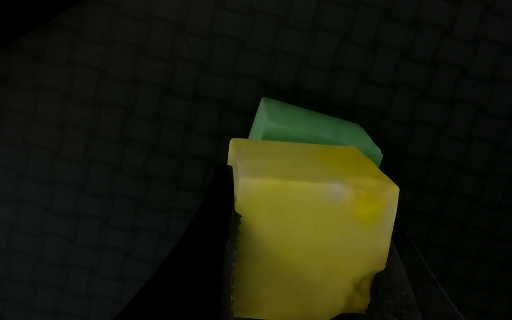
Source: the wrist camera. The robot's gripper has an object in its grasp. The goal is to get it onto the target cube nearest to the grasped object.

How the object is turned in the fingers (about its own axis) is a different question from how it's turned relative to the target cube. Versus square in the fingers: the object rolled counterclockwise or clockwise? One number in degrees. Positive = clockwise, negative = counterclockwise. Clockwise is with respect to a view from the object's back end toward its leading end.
-11
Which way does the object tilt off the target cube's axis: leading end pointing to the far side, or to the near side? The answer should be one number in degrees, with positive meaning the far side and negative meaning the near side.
+1
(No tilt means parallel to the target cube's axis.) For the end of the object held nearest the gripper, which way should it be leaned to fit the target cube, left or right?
left
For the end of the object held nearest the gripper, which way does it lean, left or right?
right
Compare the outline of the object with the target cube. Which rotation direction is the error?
Counterclockwise
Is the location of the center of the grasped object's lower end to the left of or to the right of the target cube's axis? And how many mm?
left, 5.7 mm
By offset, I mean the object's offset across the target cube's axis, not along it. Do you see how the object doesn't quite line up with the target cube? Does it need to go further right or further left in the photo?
It needs to go further right.
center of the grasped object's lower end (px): (287, 199)
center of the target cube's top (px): (307, 192)
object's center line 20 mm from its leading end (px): (299, 228)
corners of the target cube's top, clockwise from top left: (267, 119), (385, 155), (343, 259), (231, 227)
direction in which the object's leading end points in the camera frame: [-0.08, -0.28, 0.96]
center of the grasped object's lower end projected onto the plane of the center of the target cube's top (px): (286, 194)
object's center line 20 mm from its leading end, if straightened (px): (292, 230)
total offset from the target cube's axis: 5.7 mm
